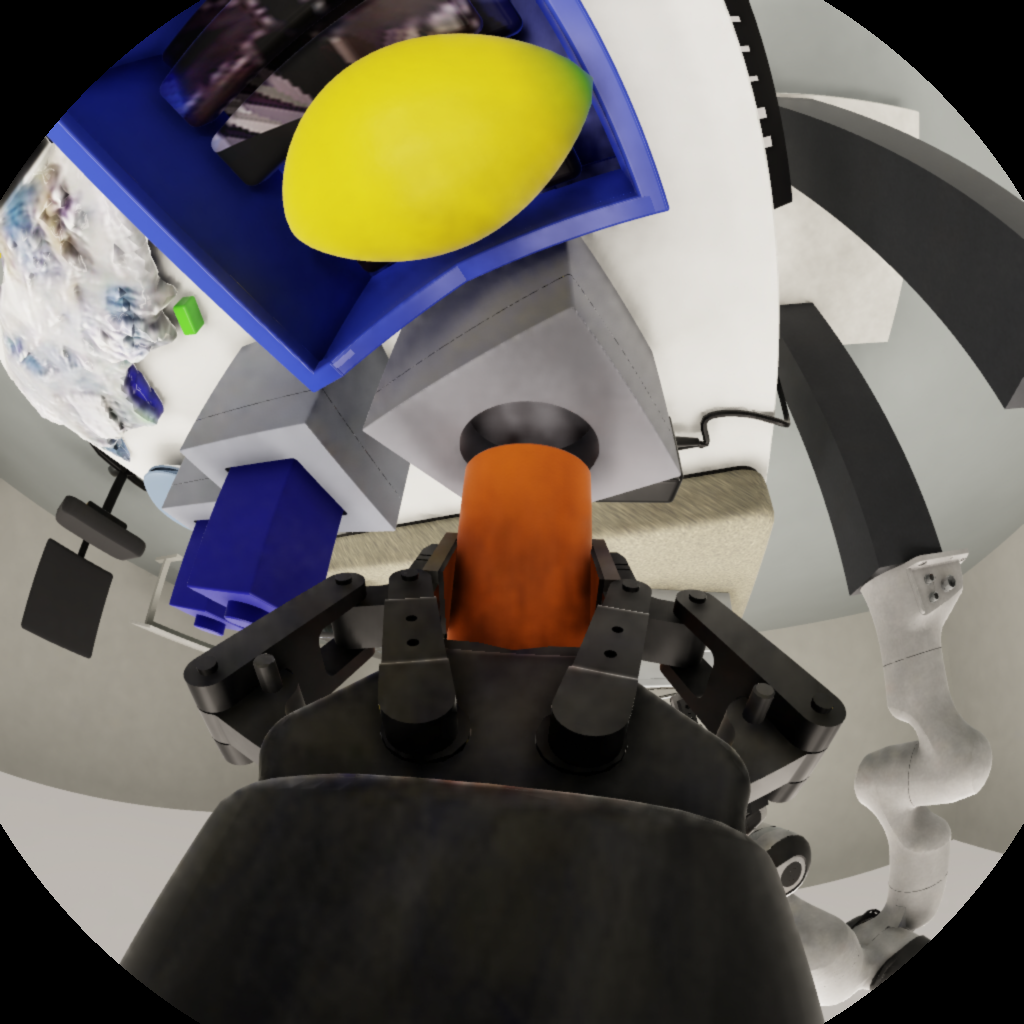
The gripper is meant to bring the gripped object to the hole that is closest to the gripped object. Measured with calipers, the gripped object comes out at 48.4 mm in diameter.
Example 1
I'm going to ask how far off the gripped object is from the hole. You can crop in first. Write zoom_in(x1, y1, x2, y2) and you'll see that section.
zoom_in(310, 300, 710, 700)
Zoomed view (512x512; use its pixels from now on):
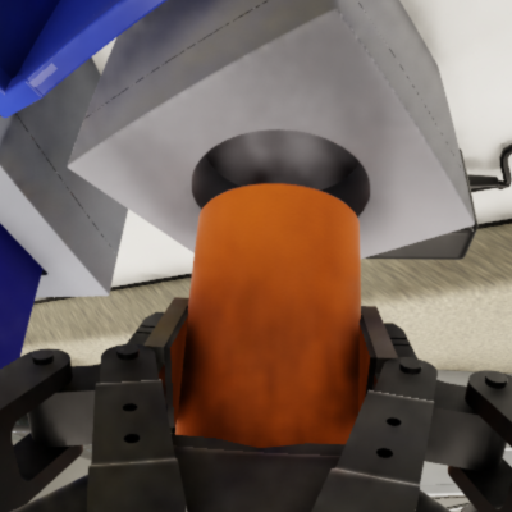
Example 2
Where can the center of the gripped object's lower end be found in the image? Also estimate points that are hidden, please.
(279, 225)
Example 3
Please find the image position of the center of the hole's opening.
(280, 193)
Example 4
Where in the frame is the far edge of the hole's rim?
(278, 241)
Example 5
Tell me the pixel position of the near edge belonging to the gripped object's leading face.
(281, 182)
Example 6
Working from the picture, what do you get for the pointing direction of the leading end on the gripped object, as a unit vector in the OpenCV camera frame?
[0.06, -0.92, 0.39]
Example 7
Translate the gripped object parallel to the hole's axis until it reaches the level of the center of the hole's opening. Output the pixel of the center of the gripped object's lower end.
(279, 210)
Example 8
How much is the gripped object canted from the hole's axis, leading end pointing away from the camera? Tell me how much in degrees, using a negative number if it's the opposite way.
-7
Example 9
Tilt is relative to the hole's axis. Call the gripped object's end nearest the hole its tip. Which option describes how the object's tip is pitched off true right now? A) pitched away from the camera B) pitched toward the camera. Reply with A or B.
B
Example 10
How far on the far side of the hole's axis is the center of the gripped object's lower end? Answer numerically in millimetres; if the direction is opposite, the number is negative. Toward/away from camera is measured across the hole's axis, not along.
8.4
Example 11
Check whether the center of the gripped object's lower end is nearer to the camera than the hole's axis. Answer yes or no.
No
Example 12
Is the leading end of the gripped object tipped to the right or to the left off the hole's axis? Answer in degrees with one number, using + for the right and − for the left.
0
